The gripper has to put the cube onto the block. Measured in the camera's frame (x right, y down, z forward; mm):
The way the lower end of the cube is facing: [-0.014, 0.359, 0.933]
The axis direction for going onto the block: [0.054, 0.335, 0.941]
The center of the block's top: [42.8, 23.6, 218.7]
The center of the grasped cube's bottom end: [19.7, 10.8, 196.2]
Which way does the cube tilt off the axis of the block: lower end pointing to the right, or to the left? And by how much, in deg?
4° left

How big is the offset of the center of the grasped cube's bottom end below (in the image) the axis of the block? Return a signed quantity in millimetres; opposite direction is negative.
-4.5

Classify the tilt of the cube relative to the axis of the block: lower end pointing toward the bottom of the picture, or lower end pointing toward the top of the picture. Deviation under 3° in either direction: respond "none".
none

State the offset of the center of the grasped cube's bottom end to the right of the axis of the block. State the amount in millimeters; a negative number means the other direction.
-21.7
